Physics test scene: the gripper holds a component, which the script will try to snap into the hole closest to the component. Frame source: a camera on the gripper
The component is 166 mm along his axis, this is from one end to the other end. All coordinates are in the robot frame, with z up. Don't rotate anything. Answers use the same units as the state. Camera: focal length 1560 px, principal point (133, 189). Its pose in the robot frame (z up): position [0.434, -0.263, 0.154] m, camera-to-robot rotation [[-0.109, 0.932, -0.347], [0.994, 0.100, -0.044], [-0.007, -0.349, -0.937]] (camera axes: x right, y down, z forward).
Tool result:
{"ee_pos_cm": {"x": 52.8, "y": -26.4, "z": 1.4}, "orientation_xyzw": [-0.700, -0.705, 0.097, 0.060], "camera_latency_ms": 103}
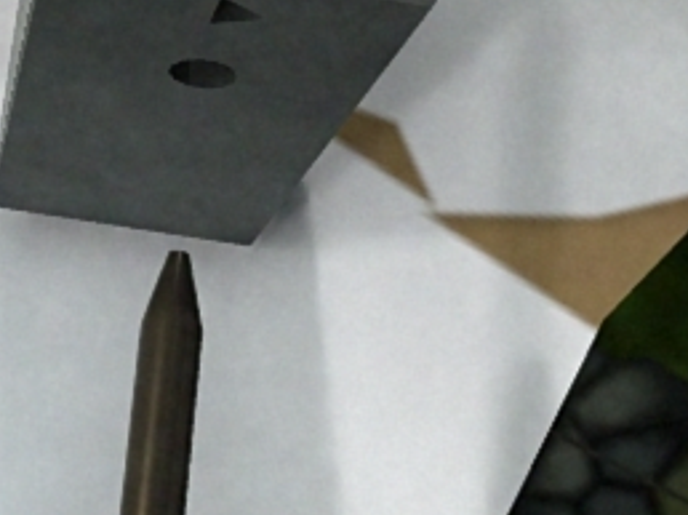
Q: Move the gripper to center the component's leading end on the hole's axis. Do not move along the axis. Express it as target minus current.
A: {"x": 0.0, "y": 0.0, "z": -0.2}

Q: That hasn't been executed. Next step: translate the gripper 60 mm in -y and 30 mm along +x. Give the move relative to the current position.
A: {"x": 3.0, "y": -6.0, "z": 0.0}
